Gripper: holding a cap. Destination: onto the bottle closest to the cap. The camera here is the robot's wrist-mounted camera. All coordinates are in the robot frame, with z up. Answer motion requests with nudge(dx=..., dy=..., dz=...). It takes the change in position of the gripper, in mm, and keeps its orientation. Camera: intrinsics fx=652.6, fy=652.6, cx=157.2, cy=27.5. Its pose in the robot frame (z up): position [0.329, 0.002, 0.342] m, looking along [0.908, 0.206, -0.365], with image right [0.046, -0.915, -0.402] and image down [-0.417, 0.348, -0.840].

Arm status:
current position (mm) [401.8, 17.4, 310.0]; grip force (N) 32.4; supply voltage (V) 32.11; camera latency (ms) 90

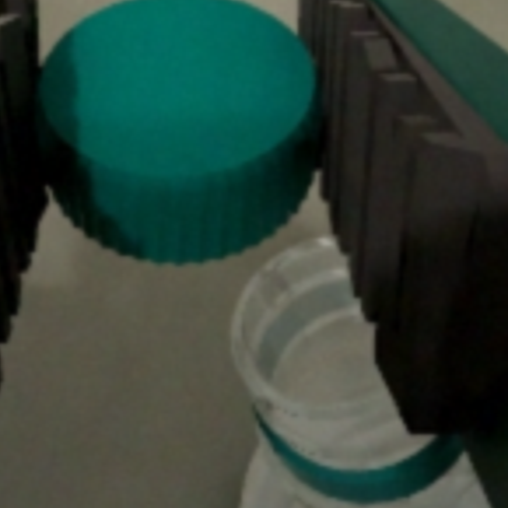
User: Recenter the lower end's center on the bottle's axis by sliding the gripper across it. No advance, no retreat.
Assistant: nudge(dx=-1.5, dy=-8.3, dz=0.0)

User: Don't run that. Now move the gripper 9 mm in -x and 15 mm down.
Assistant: nudge(dx=-9.0, dy=0.0, dz=-15.0)

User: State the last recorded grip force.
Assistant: 32.4 N
